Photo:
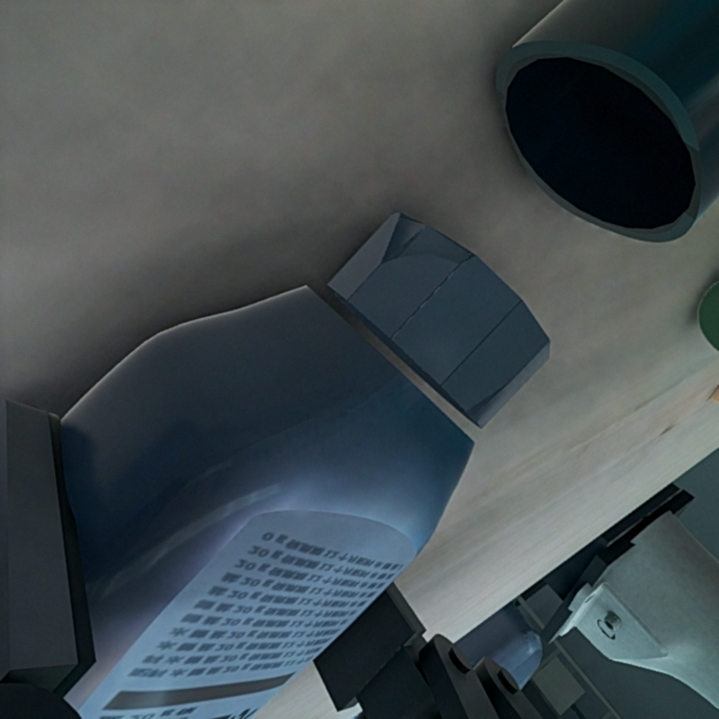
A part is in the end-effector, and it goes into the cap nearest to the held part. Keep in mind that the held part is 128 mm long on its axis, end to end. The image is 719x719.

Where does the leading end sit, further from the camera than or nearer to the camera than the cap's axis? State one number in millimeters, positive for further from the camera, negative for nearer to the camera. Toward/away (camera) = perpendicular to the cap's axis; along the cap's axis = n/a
0.3

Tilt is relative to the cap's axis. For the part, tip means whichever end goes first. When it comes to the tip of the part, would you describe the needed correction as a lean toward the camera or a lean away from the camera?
Toward

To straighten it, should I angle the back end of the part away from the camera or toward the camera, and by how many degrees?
Away from the camera, 4 degrees

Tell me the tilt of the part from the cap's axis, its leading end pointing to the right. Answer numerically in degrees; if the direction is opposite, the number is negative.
0
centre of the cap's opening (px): (588, 153)
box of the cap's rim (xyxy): [506, 56, 693, 228]
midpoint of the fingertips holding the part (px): (190, 505)
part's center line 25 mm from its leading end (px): (366, 394)
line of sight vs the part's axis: 76°
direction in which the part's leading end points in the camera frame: [0.68, -0.73, -0.03]
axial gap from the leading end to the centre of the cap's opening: 28.9 mm
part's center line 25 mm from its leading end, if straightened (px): (366, 394)
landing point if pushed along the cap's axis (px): (589, 156)
